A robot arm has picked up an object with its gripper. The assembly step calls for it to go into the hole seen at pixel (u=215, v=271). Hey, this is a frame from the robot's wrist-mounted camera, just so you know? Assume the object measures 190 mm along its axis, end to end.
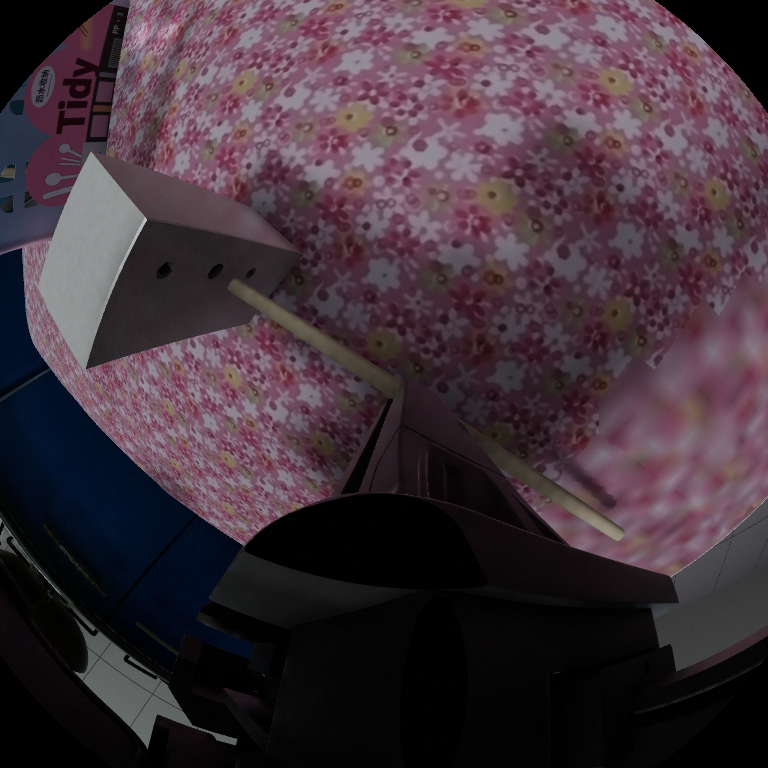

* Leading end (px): (232, 283)
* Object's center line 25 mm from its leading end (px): (299, 327)
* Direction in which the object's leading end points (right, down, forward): [-0.83, -0.54, -0.16]
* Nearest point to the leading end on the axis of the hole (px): (222, 278)
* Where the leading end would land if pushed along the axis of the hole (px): (225, 277)
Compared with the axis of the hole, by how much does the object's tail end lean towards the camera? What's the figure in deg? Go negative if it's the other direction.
-1
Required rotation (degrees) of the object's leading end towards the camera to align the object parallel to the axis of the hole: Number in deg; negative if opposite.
-1
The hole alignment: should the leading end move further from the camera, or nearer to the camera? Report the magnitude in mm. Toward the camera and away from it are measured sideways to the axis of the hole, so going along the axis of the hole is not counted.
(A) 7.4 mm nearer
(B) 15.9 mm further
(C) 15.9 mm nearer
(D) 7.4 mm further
A
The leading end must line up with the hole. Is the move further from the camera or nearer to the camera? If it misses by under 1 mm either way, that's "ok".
Nearer
